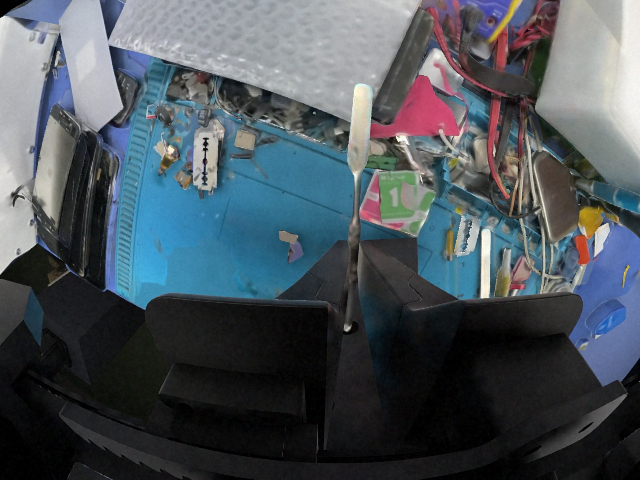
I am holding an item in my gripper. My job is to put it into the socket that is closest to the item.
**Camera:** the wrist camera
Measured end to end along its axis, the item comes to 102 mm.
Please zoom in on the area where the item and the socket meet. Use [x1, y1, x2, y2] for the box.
[300, 260, 400, 360]
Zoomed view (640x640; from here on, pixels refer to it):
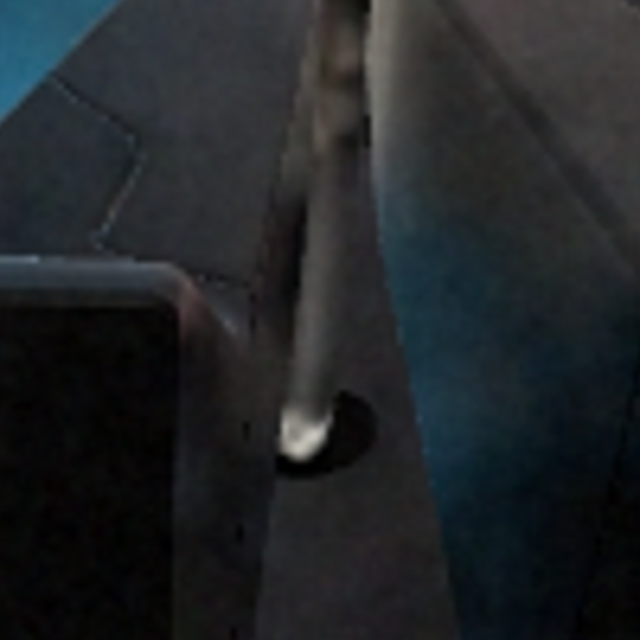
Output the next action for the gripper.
Tilt the item's tail end 10.7 degrees left and 6.3 degrees farther from the camera, pivoting on its leading end. Move the item 2 mm farther from the camera. Then guide it straight in.
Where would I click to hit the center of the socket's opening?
(309, 432)
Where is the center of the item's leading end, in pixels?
(298, 441)
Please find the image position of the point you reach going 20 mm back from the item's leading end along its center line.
(319, 225)
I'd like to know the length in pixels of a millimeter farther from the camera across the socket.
8.4
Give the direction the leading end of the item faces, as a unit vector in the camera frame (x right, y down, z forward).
[-0.01, 0.89, 0.45]
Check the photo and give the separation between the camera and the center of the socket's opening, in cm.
13.6 cm
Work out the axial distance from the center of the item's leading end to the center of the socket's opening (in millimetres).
1
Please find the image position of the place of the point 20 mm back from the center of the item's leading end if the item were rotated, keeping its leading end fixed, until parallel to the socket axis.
(259, 211)
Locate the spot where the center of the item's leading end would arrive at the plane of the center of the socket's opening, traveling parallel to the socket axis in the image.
(299, 452)
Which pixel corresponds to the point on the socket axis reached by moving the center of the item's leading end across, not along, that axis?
(308, 422)
